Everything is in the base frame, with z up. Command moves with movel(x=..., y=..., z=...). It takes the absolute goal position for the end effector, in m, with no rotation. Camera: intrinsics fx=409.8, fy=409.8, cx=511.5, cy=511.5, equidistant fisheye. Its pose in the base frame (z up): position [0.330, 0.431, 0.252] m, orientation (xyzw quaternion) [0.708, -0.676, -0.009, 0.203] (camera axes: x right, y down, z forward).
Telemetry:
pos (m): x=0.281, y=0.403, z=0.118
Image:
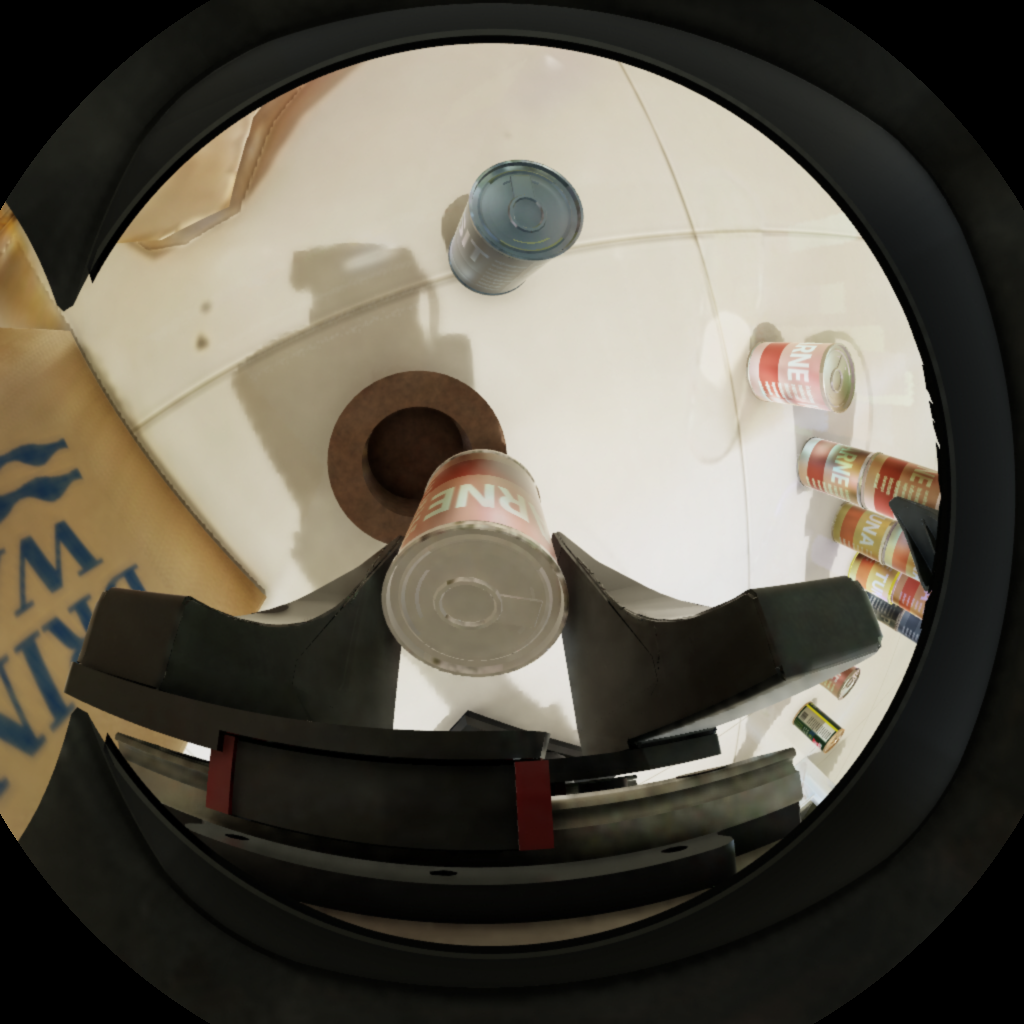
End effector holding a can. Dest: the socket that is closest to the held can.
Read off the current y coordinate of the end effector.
0.403
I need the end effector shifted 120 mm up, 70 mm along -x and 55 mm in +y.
movel(x=0.211, y=0.458, z=0.238)
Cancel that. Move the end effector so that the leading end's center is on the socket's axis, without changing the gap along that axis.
movel(x=0.295, y=0.431, z=0.118)
